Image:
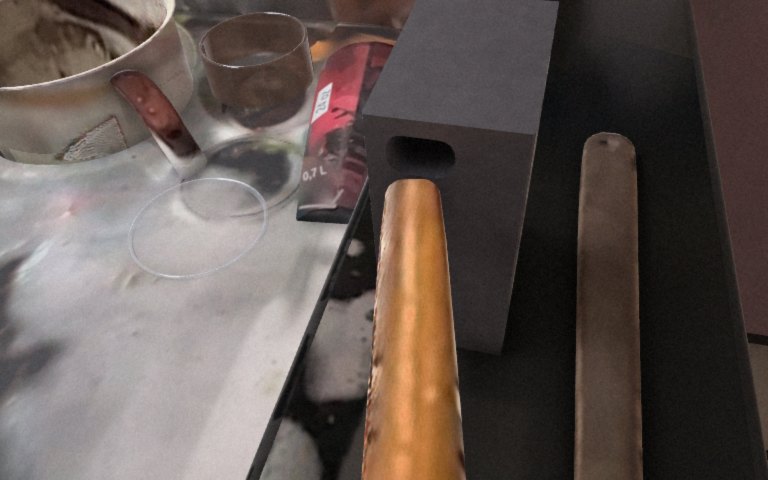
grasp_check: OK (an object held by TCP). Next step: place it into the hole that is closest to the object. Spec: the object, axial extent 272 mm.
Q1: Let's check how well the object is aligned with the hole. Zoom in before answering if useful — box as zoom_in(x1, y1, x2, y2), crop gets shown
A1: zoom_in(210, 40, 540, 370)
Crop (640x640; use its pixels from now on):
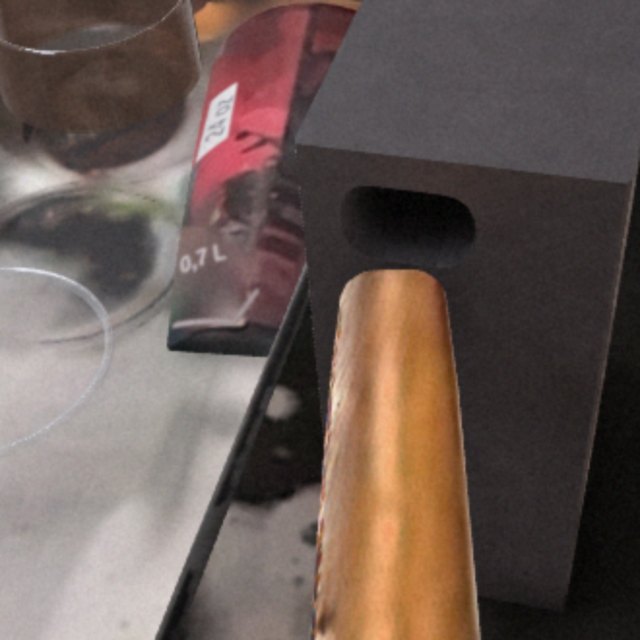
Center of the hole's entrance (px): [407, 228]
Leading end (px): [393, 294]
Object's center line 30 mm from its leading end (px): [394, 539]
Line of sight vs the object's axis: 45°
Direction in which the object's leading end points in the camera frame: [0.03, -0.77, 0.64]
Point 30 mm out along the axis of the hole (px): [331, 440]
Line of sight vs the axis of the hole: 42°
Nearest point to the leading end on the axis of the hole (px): [391, 272]
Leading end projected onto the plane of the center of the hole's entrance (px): [408, 250]

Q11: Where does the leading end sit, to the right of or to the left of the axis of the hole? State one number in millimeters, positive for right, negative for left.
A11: 1

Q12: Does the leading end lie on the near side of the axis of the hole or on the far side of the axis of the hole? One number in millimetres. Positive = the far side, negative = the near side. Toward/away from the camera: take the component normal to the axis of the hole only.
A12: 3

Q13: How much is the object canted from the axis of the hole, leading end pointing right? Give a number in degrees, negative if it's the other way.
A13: -14

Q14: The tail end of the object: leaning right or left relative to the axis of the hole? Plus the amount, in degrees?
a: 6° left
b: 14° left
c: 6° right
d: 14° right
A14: d
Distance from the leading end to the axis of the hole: 3 mm
